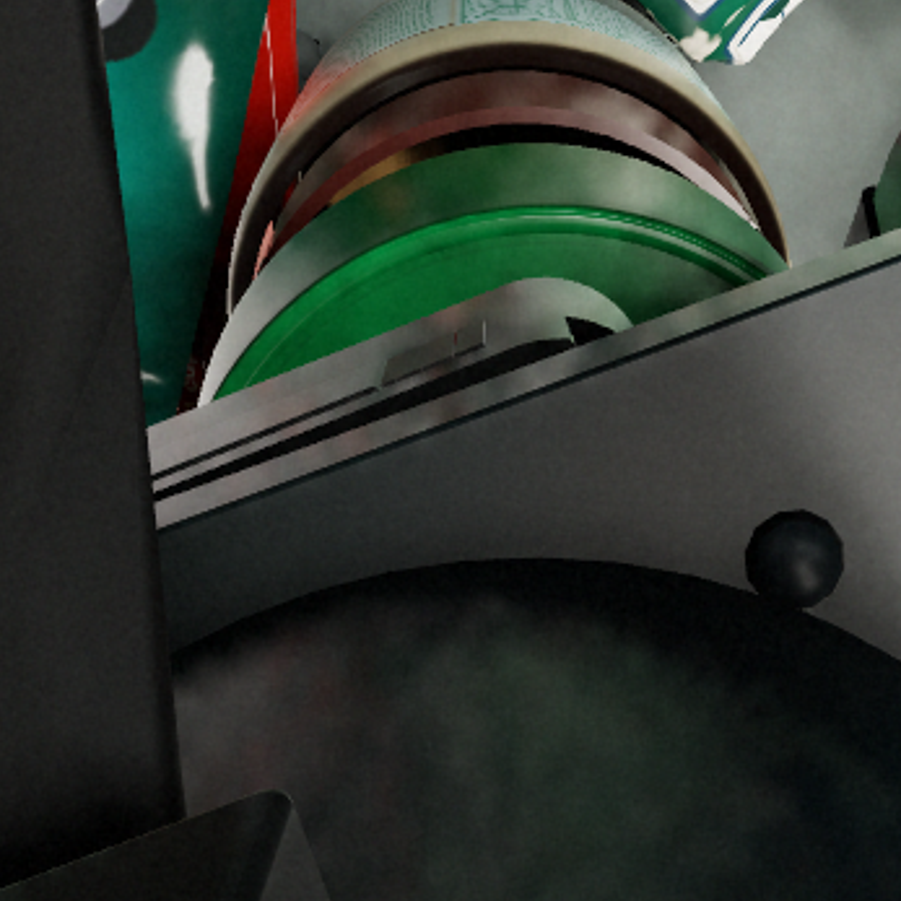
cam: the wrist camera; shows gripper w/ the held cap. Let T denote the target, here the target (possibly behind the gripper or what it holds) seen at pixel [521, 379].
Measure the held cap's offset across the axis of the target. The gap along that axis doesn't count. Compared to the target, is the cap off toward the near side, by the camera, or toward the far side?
Toward the far side, 7 mm.
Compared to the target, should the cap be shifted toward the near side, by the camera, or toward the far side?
Toward the near side, 7 mm.
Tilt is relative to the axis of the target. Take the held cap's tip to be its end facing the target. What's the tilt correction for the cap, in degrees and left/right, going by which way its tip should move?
2° right
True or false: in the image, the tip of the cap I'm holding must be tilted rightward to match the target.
True
